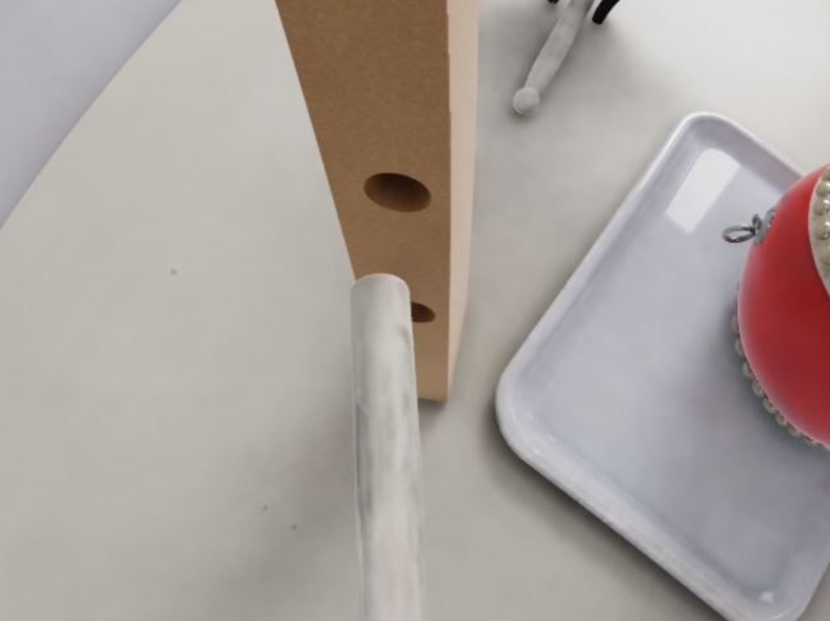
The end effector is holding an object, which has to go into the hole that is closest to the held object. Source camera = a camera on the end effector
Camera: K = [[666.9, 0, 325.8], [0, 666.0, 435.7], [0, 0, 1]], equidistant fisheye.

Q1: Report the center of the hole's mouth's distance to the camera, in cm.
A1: 16.5 cm
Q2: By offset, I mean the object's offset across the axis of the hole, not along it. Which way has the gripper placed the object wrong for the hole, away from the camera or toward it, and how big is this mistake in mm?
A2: Away from the camera, 9 mm.
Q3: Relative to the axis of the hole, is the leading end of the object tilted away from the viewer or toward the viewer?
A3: away
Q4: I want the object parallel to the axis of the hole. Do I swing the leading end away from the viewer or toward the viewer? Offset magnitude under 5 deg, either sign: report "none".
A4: toward
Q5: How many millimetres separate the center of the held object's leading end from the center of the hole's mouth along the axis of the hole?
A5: 21 mm
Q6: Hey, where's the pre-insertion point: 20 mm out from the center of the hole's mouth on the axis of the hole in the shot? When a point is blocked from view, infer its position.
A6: (380, 263)
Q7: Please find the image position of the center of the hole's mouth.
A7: (397, 193)
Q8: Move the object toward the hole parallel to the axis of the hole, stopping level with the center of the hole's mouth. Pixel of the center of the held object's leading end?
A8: (396, 212)
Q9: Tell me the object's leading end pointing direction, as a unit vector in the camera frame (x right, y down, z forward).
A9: [-0.01, -0.95, 0.30]
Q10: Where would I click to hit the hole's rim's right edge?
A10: (430, 201)
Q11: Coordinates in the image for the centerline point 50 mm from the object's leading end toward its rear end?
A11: (388, 487)
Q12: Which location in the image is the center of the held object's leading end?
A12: (378, 284)
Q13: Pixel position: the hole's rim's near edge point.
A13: (401, 174)
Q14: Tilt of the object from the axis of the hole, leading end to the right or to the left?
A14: left
